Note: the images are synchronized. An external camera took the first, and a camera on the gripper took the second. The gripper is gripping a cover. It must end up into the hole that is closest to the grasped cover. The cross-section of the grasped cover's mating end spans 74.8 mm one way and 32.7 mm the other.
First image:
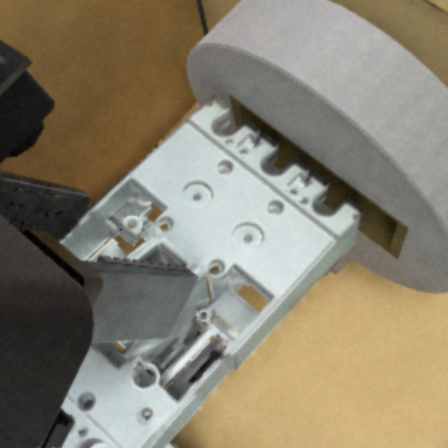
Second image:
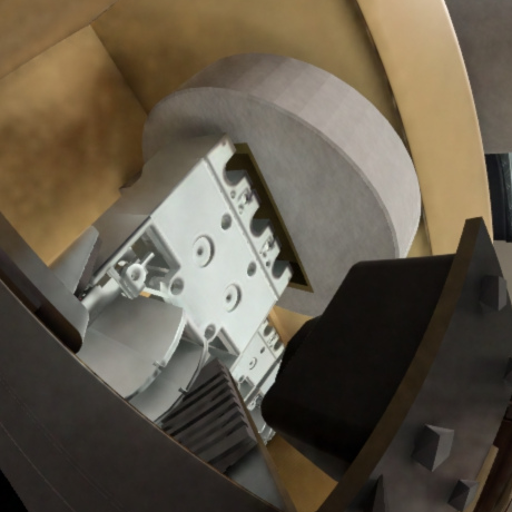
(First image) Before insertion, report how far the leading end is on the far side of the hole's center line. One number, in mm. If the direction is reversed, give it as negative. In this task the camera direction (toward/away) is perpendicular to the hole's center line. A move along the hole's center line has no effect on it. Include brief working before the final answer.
The first image: leading end at x=285, y=170, hole at x=315, y=178
The second image: leading end at x=234, y=210, hole at x=252, y=224
Let g be the gap along the axis, d the offset away from the first image's camera, and s the offset to the right in the first image
s ≈ -10.9 mm
In the first image it looks 5.5 mm out along the axis: 0.95 g + 0.3 d + 0.01 s = 5.5
In the second image it looks -9.9 mm across the axis (right is positive): -0.84 d + 0.55 s = -9.9
Solving: g = 4.4 mm, d = 4.6 mm
So: 4.6

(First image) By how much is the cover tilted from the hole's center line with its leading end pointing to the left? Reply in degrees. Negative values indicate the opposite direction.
-2

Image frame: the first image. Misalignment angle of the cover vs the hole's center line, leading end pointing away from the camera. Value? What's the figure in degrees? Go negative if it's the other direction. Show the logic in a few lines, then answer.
If it were straight, the cover would be seen about 74° from end-on
It's seen about 68° from end-on
Its rear end leans 74 - 68 = 6° nearer to the camera, so its leading end points further from the camera
So: 6

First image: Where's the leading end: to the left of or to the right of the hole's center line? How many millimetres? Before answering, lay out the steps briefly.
Leading end at x=285, y=170, hole at x=315, y=178
Gap along the axis ≈ 4.4 mm
Pushed straight in, it lands at x=292, y=162
Its miss has a component of 27.7 px to the left
Scale that way ≈ 2.53 px/mm
Offset = 27.7 / 2.53 = 10.9 mm
So: Left, 10.9 mm
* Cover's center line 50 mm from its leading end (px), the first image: x=197, y=258
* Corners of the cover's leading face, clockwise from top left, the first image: x=213, y=94, x=364, y=209, x=354, y=244, x=218, y=137
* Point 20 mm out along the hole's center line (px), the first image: x=282, y=215
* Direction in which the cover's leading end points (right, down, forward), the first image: [0.65, -0.68, 0.35]
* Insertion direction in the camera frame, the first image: [0.64, -0.72, 0.26]
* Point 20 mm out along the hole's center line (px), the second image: x=227, y=255
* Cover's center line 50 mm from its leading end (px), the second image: x=165, y=297
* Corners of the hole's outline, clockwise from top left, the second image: x=189, y=155, x=248, y=153, x=308, y=286, x=255, y=273
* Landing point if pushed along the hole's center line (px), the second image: x=240, y=204
